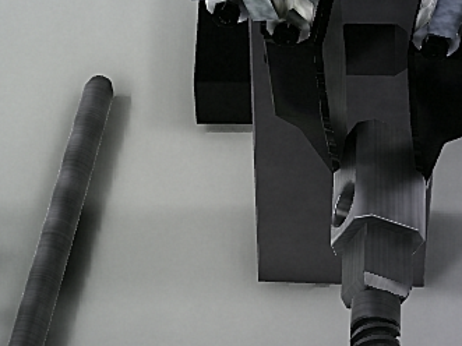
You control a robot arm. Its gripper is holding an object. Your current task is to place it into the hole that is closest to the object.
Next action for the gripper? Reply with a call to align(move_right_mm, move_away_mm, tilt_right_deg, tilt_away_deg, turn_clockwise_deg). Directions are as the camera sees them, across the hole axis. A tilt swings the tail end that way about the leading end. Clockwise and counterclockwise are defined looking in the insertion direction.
align(-2.5, 0.0, 1, 0, -25)
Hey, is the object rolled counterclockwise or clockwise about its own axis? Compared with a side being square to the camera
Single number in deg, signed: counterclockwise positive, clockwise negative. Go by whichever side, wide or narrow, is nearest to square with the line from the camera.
-26
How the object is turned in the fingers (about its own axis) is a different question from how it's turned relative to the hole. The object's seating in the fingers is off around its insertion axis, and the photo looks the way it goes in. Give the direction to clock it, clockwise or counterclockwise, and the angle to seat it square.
counterclockwise, 29°
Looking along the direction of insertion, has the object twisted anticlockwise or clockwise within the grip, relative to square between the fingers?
clockwise
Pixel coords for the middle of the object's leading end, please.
(379, 147)
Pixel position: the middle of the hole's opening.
(370, 50)
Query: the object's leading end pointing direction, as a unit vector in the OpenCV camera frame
[0.10, -0.74, 0.66]
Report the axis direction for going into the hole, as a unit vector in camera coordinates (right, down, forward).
[0.08, -0.74, 0.67]
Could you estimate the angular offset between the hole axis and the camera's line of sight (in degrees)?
47 deg
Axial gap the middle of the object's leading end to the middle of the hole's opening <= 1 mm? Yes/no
No
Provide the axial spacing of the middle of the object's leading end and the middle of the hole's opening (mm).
32.0 mm
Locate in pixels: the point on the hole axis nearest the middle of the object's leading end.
(369, 147)
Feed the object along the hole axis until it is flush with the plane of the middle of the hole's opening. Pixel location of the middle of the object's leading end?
(380, 50)
